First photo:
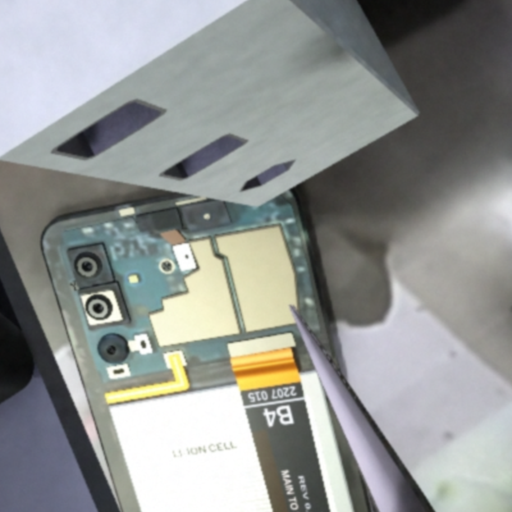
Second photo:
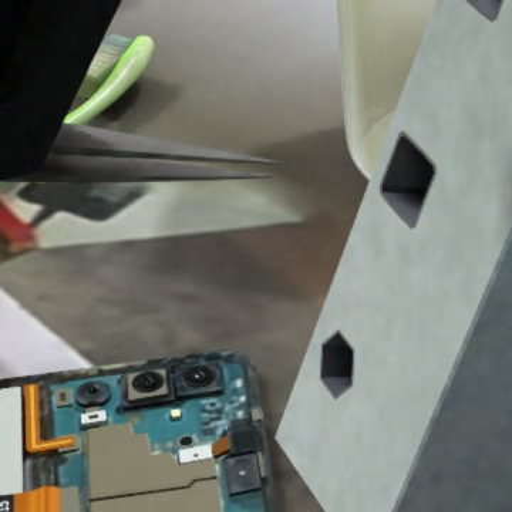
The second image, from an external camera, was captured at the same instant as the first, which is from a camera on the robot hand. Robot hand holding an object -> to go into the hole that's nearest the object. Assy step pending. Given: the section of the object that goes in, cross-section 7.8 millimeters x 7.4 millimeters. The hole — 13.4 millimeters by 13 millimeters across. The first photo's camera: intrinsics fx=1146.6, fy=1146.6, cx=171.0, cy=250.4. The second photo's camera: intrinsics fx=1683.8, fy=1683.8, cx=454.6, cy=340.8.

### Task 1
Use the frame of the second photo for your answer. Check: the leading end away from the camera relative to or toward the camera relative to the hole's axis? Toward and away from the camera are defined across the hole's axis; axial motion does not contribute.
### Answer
Toward

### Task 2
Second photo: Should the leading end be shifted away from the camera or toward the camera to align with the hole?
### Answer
Away

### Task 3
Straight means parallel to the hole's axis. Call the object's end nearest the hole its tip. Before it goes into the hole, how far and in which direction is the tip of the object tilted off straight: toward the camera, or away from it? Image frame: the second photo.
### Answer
3° away from the camera

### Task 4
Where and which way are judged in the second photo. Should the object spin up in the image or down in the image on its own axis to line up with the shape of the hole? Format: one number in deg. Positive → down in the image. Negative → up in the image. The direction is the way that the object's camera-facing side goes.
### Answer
-6

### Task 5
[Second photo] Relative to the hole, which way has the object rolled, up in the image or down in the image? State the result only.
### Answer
Down
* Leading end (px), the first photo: [291, 305]
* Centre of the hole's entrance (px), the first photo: [204, 158]
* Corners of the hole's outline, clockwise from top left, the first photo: [160, 173], [225, 135], [246, 142], [185, 179]
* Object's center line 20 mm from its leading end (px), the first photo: [348, 408]
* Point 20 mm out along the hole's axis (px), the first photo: [255, 256]
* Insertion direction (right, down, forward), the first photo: [-0.44, -0.88, 0.17]
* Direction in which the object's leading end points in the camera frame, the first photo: [-0.46, -0.86, 0.21]
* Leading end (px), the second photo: [274, 169]
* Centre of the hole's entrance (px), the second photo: [407, 179]
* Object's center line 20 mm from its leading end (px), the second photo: [175, 161]
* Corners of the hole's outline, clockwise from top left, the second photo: [401, 132], [435, 168], [412, 227], [380, 190]
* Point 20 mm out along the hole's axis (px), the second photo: [317, 174]
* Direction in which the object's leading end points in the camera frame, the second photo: [0.77, 0.00, 0.63]
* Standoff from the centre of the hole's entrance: 31 mm
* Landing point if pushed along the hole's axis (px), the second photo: [415, 178]
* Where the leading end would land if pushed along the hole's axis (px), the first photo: [211, 151]

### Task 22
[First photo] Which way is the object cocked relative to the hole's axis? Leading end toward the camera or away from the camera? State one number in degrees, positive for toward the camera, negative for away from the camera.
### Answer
-2

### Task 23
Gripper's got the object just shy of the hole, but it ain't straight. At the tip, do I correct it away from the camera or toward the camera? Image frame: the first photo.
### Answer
Toward

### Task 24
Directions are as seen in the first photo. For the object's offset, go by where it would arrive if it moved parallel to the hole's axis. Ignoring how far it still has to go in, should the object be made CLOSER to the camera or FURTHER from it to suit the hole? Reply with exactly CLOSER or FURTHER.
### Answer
FURTHER
